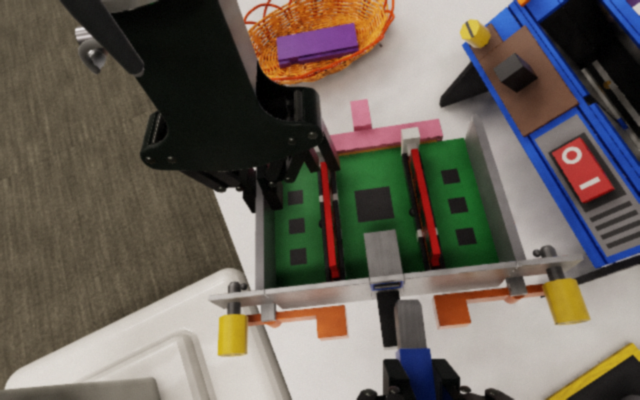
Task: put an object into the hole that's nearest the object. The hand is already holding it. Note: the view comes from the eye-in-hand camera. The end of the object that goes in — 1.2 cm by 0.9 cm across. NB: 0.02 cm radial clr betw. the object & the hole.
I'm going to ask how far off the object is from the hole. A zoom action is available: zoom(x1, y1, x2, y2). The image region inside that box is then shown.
zoom(310, 240, 470, 400)
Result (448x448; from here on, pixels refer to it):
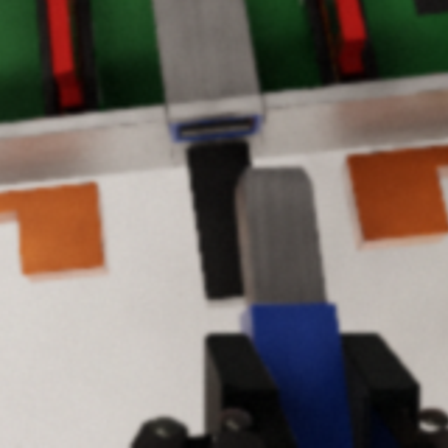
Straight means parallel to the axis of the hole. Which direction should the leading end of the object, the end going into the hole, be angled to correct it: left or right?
left
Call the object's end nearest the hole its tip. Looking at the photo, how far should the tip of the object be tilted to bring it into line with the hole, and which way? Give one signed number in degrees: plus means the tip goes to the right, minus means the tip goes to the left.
-3°
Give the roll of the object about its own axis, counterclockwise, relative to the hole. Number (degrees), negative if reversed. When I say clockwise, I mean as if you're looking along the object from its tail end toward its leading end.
-9
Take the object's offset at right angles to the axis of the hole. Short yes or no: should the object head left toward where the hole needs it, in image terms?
Yes
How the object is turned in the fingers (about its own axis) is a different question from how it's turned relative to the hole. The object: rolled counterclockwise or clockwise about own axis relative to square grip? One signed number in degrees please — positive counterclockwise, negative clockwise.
0
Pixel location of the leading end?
x=270, y=171
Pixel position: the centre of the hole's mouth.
x=216, y=129
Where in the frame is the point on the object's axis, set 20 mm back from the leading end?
x=284, y=290
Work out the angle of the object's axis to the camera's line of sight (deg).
76
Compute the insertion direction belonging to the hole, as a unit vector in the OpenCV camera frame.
[-0.06, -0.89, 0.46]
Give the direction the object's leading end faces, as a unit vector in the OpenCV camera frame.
[-0.01, -0.88, 0.48]
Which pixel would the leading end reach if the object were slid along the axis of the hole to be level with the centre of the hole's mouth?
x=262, y=120
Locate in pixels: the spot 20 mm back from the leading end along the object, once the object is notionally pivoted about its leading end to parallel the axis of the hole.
x=290, y=290
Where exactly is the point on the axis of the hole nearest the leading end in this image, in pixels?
x=223, y=179
